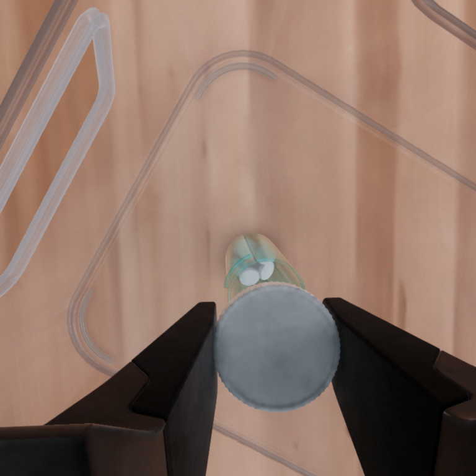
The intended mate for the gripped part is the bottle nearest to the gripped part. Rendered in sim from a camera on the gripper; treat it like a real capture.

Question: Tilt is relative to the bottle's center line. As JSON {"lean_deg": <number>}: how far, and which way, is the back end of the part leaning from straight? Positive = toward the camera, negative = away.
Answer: {"lean_deg": 8}
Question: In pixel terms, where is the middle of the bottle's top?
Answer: [267, 297]
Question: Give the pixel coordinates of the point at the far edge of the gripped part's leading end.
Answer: [294, 398]
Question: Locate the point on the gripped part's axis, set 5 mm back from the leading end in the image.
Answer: [276, 347]
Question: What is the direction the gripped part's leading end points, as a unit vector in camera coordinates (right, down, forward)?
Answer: [-0.01, 0.00, 1.00]
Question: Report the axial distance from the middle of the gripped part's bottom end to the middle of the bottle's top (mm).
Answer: 32
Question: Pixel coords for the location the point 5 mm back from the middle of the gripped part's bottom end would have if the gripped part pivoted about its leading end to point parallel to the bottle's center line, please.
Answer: [276, 350]
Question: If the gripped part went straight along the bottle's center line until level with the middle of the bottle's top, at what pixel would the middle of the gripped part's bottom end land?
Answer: [260, 300]
